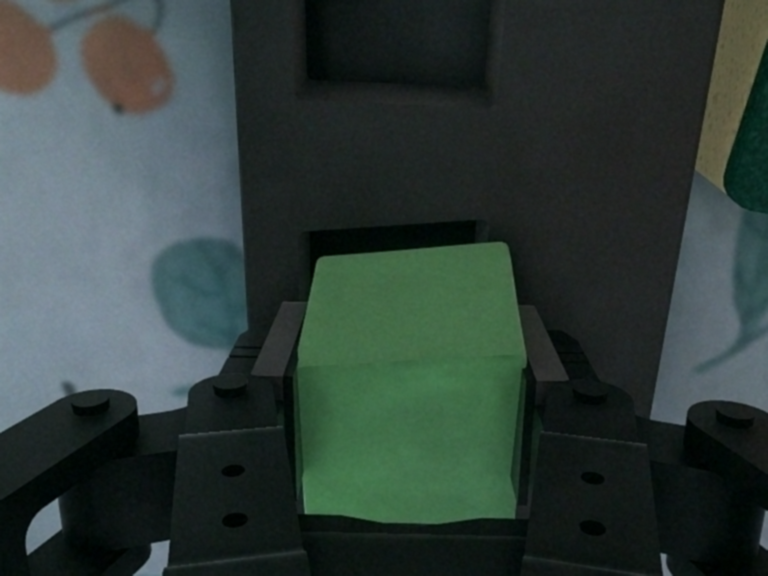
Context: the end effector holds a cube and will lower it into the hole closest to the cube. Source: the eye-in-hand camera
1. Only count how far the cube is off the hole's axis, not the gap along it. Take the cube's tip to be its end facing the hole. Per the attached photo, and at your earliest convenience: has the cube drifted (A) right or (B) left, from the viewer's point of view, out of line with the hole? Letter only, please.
A
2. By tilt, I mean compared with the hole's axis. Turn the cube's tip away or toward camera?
away
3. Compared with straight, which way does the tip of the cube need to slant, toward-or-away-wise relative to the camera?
Away from the camera
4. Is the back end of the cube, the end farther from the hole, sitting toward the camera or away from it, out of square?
Away from it
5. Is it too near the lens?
No
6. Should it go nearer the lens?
Yes
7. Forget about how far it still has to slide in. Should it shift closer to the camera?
Yes
